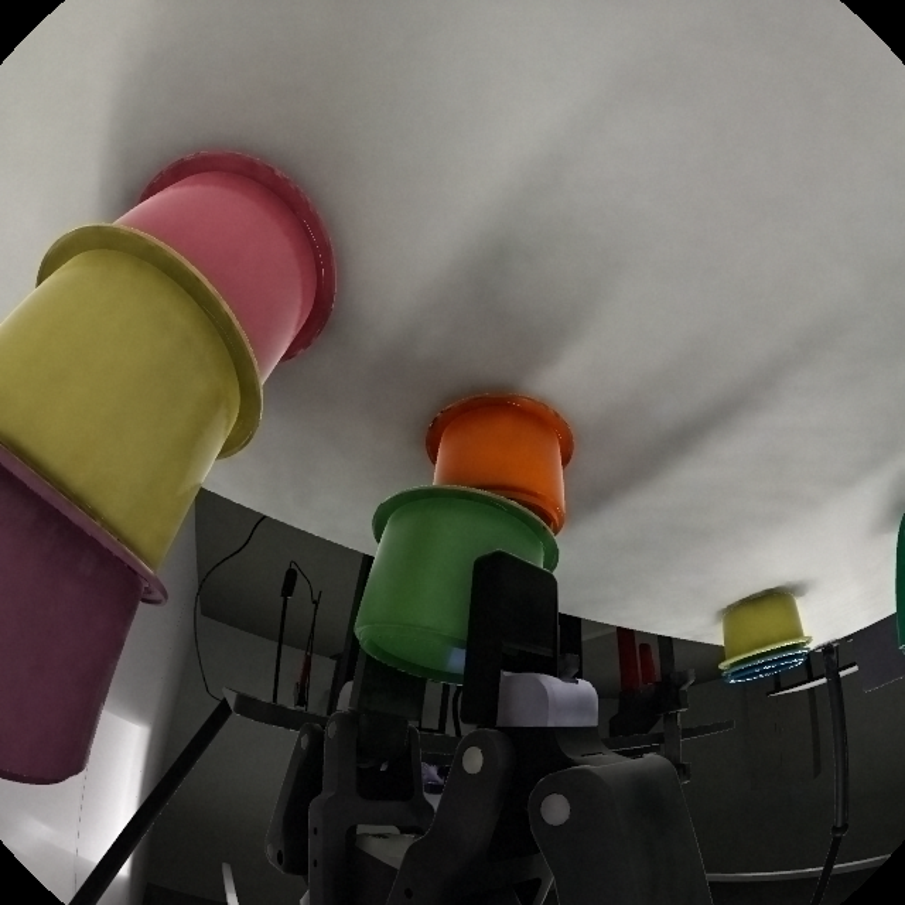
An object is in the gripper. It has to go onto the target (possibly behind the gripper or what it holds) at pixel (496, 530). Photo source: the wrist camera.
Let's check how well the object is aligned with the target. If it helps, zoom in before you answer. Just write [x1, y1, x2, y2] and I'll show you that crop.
[330, 430, 650, 750]
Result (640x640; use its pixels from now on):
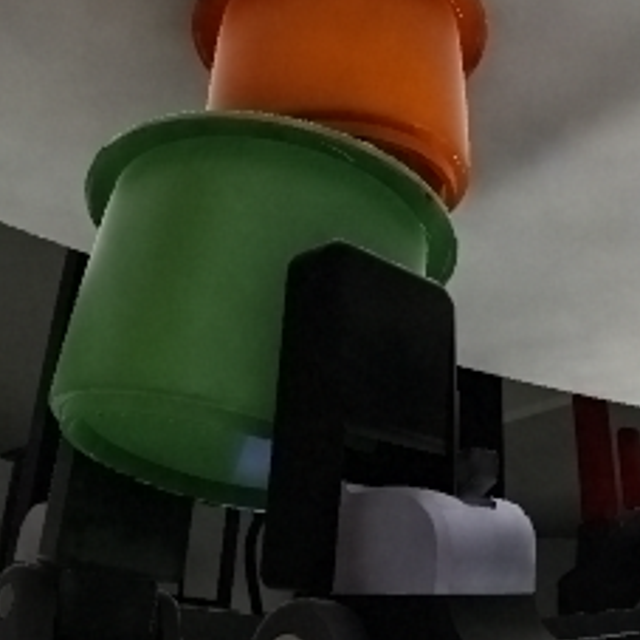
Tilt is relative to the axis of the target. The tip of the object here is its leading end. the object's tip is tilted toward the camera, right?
no
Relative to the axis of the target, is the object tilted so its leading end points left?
no
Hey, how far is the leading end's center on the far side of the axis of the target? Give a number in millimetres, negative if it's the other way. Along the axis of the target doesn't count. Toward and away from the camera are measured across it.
-1
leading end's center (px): x=269, y=229
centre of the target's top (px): x=333, y=201
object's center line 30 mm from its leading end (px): x=223, y=421
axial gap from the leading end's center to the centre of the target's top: 6 mm
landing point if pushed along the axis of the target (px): x=272, y=195
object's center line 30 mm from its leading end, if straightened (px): x=250, y=430
